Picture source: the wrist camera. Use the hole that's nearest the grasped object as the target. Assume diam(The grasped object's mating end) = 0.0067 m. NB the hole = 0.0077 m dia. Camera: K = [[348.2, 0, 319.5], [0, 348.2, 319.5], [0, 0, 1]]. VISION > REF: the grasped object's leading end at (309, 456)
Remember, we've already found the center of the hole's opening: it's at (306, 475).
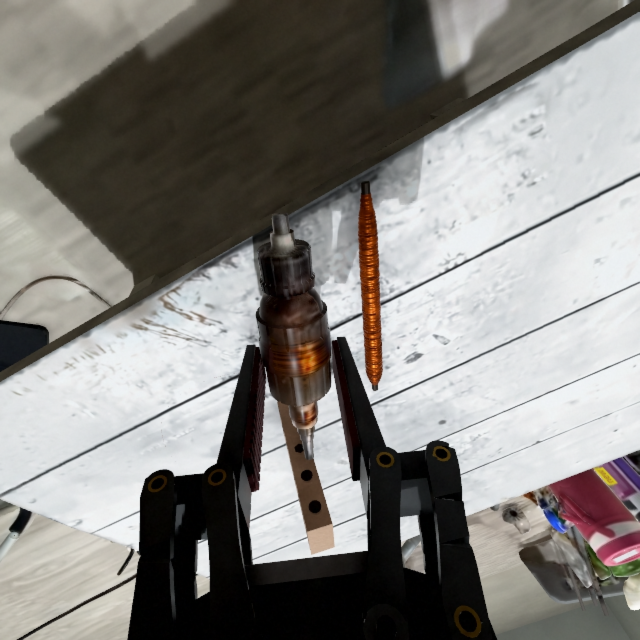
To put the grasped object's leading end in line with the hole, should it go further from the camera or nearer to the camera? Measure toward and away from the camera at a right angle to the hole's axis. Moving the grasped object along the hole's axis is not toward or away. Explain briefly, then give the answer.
Leading end at (309, 456), hole at (306, 475)
Gap along the axis ≈ 14.4 mm
Pushed straight in, it lands at (311, 469)
Its miss has a component of 5.0 px further from the camera
Scale that way ≈ 1.45 px/mm
Offset = 5.0 / 1.45 = 3.4 mm
So: nearer
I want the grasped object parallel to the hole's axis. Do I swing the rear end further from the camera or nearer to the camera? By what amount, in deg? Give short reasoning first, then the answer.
If it were straight, the grasped object would be seen about 33° from end-on
It's seen about 39° from end-on
Its rear end leans 39 - 33 = 6° further from the camera, so its leading end points nearer to the camera
So: nearer, 6 deg
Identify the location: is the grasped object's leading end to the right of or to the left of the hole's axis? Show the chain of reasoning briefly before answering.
Leading end at (309, 456), hole at (306, 475)
Gap along the axis ≈ 14.4 mm
Pushed straight in, it lands at (311, 469)
Its miss has a component of 5.3 px to the right
Scale that way ≈ 1.55 px/mm
Offset = 5.3 / 1.55 = 3.4 mm
So: right
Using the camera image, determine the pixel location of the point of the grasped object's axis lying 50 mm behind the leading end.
(302, 396)
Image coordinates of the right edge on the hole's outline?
(312, 474)
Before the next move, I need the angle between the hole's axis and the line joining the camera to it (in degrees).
30 deg
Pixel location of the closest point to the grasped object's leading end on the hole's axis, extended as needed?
(304, 462)
